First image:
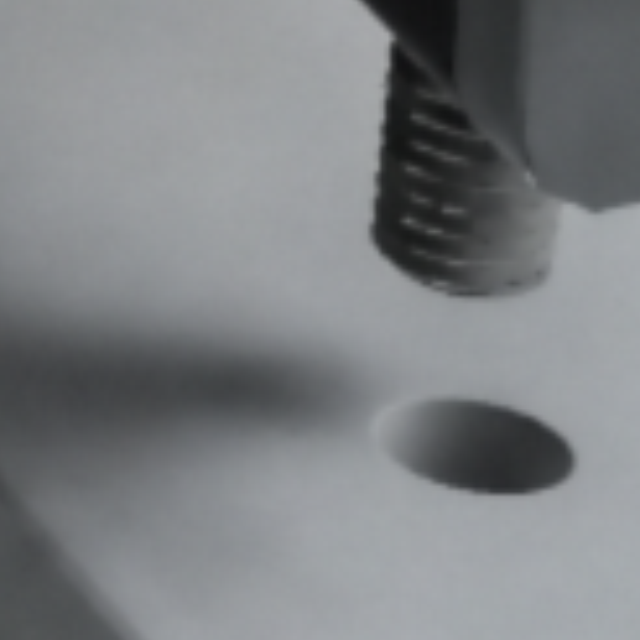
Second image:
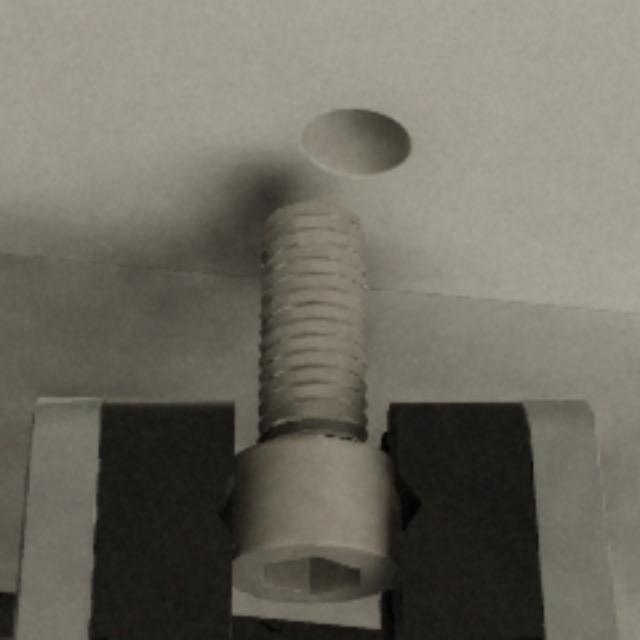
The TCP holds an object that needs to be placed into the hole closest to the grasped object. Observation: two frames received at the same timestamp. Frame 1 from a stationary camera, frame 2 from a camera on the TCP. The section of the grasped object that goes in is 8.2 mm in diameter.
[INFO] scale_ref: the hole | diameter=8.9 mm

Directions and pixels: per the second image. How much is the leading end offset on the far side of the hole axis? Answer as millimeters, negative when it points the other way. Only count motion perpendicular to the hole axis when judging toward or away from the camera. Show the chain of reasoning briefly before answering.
The second image: leading end at (313, 227), hole at (355, 144)
The first image: leading end at (462, 254), hole at (475, 443)
Let g be the gap along the axis, d the offset away from the second image's camera, and s the offset to the right in the second image
s ≈ -2.9 mm
In the second image it looks 6.9 mm out along the axis: 0.8 g + 0.6 d + 0.01 s = 6.9
In the first image it looks 8.5 mm out along the axis: 0.88 g - 0.27 d - 0.38 s = 8.5
Solving: g = 8.5 mm, d = 0.2 mm
Answer: 0.2
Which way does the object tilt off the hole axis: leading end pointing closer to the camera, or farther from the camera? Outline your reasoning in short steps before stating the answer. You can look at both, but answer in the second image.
Leading end at (313, 227)
20 mm back along its center line: (312, 465)
If it were straight, that would be at (292, 454)
The difference has a component of 10.6 px farther from the camera
At about 6.37 px/mm, that's 10.6 / 6.37 = 1.7 mm
Its back end leans asin(1.7 / 20) = 5° that way, so its leading end points closer to the camera
Answer: closer
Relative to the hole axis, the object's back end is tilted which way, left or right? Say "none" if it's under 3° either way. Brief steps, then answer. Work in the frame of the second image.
Leading end at (313, 227)
20 mm back along its center line: (312, 465)
If it were straight, that would be at (292, 454)
The difference has a component of 20.3 px right
At about 13.65 px/mm, that's 20.3 / 13.65 = 1.5 mm
Its back end leans asin(1.5 / 20) = 4° that way, so its leading end points left
Answer: right
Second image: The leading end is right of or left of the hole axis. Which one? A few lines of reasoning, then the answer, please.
Leading end at (313, 227), hole at (355, 144)
Gap along the axis ≈ 8.5 mm
Pushed straight in, it lands at (320, 143)
Its miss has a component of 34.8 px left
Scale that way ≈ 11.98 px/mm
Offset = 34.8 / 11.98 = 2.9 mm
Answer: left
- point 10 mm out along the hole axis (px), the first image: (505, 252)
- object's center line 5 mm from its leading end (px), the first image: (473, 159)
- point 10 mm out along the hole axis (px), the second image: (348, 244)
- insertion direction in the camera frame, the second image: [0.08, -0.75, 0.65]
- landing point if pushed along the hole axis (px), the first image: (437, 414)
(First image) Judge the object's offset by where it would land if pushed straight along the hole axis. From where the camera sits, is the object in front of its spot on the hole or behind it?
behind
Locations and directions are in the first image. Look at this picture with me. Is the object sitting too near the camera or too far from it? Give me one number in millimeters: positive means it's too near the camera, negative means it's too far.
-2.2 mm
